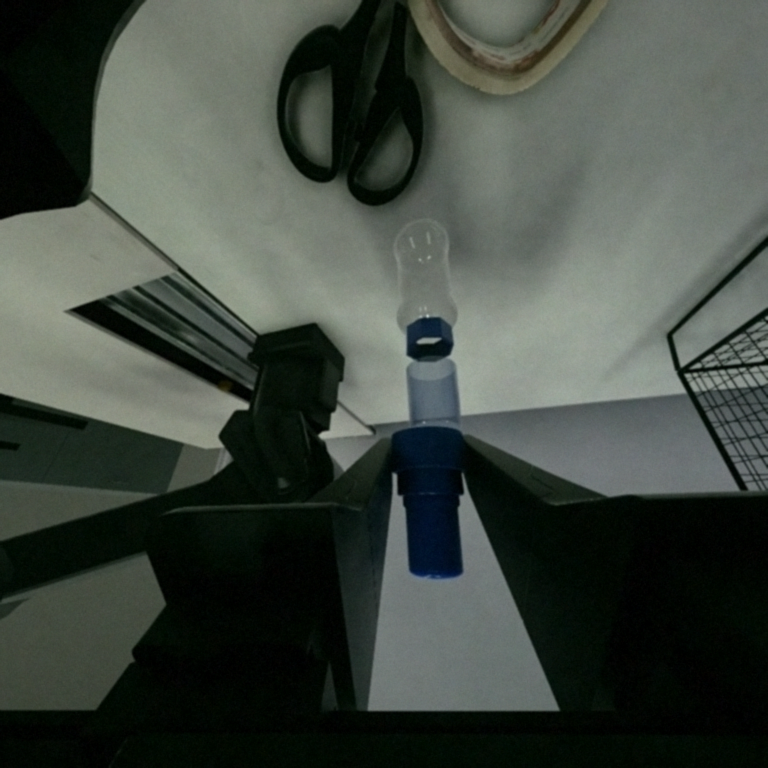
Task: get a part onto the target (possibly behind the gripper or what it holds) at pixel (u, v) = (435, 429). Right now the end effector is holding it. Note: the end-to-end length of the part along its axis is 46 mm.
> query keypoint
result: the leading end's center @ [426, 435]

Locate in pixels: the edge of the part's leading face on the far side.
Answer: [427, 443]
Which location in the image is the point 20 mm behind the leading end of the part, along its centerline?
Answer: [430, 490]
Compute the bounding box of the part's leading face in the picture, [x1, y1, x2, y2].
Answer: [390, 425, 462, 444]
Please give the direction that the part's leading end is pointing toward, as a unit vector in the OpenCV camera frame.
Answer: [0.00, -0.90, 0.44]
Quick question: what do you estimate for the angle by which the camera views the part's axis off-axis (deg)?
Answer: 75.3
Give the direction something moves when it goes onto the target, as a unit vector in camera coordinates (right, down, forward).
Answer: [0.01, -0.89, 0.46]
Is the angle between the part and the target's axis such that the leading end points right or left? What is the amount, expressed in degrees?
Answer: 0.6° left
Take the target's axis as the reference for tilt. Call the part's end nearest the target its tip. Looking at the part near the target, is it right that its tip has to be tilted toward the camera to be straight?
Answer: No
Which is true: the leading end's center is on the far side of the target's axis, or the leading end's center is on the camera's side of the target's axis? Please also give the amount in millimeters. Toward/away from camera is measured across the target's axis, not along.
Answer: 1.7 mm to the camera's side
